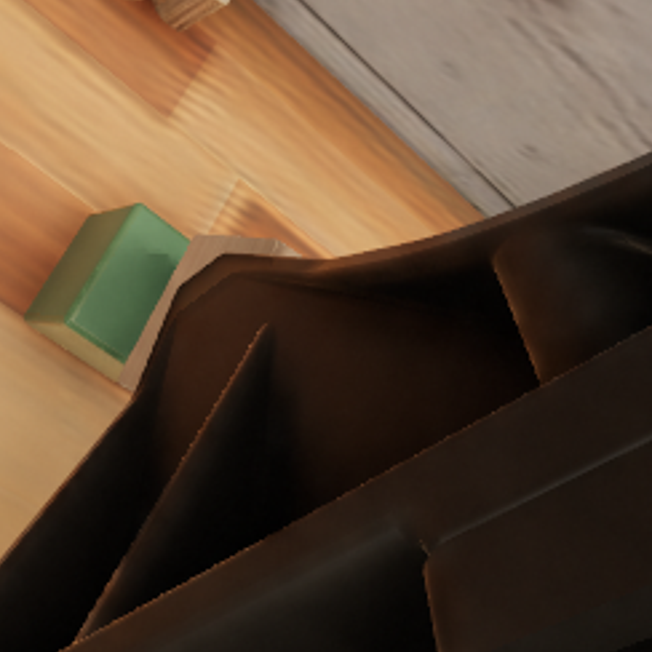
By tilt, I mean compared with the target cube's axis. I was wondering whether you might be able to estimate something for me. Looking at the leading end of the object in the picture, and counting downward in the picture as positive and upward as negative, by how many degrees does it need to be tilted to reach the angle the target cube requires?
+6°
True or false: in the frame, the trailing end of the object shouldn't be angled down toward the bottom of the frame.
True
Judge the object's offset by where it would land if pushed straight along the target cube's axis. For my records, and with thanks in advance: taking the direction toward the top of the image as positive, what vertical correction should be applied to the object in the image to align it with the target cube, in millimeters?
+8.0 mm
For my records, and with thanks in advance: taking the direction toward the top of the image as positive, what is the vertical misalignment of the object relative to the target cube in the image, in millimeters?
-8.0 mm
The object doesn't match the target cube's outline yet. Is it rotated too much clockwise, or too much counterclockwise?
It's rotated too much counterclockwise.
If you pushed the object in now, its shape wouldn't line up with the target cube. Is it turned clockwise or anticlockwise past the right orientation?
It's turned anticlockwise past it.
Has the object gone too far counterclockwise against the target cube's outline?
Yes
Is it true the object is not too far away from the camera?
No
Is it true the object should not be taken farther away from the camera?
Yes
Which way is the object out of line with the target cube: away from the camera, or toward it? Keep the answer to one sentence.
It is out of line away from the camera.
